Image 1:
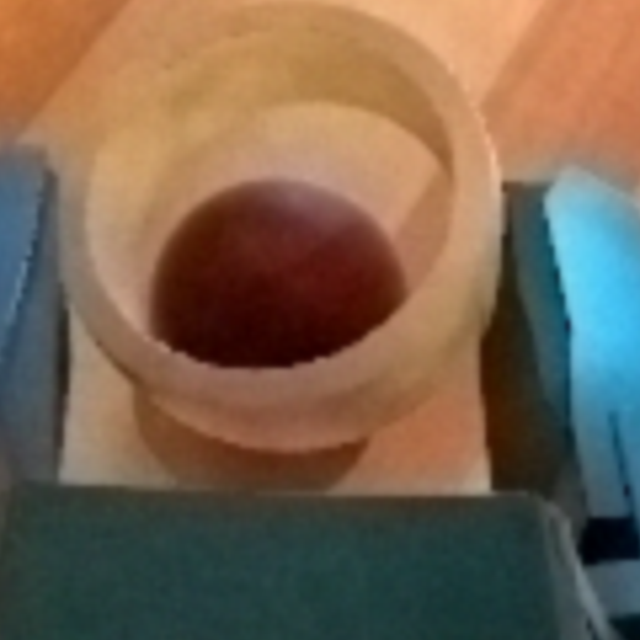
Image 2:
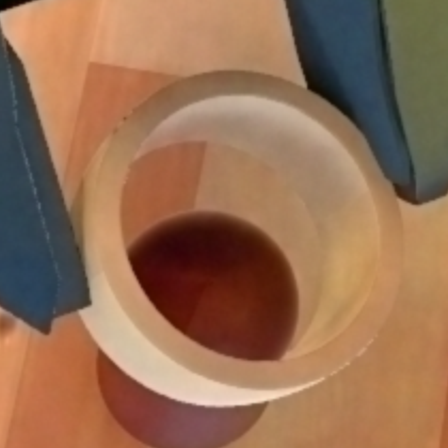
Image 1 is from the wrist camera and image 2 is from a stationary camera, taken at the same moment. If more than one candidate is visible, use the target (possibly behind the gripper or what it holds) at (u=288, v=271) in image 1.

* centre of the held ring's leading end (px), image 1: [298, 253]
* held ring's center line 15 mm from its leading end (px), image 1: [266, 192]
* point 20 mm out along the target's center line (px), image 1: [303, 216]
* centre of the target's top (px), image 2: [208, 280]
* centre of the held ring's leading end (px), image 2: [209, 258]
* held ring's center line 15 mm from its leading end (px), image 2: [253, 225]
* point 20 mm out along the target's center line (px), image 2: [219, 239]
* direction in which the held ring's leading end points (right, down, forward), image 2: [-0.22, 0.19, 0.96]
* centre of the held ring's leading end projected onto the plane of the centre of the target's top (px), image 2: [204, 276]
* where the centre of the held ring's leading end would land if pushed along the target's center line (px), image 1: [291, 277]
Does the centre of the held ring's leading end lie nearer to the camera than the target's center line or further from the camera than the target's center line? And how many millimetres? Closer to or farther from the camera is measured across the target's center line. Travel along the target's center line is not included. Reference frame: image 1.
nearer, 0.6 mm
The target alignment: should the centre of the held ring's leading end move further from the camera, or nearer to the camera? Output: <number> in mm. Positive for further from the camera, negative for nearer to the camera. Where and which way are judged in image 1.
0.6
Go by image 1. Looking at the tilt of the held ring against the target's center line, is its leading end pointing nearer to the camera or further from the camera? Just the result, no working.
nearer
